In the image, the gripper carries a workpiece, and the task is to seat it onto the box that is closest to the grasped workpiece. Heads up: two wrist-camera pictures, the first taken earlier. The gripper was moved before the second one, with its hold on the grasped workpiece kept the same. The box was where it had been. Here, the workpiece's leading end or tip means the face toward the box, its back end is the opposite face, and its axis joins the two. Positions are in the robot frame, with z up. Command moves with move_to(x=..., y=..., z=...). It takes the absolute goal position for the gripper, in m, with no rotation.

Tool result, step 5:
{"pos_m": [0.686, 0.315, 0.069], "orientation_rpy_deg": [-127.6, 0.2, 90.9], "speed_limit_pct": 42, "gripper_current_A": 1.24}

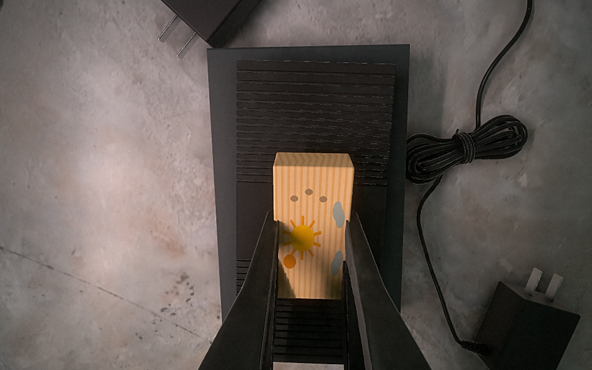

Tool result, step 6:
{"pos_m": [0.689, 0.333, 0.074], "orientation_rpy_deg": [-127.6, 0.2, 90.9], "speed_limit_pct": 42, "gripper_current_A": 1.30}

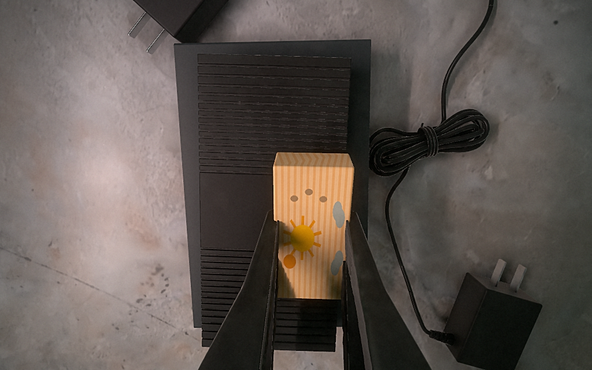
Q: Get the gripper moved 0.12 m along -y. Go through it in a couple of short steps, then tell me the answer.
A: Now at [0.689, 0.333, 0.074]
Move by [0.000, -0.120, 0.000]
x: 0.689 + 0.000 = 0.689
y: 0.333 - 0.120 = 0.213
z: 0.074 + 0.000 = 0.074
So: move_to(x=0.689, y=0.213, z=0.074)

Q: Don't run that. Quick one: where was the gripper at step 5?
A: [0.686, 0.315, 0.069]

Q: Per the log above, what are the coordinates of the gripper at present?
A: [0.689, 0.333, 0.074]
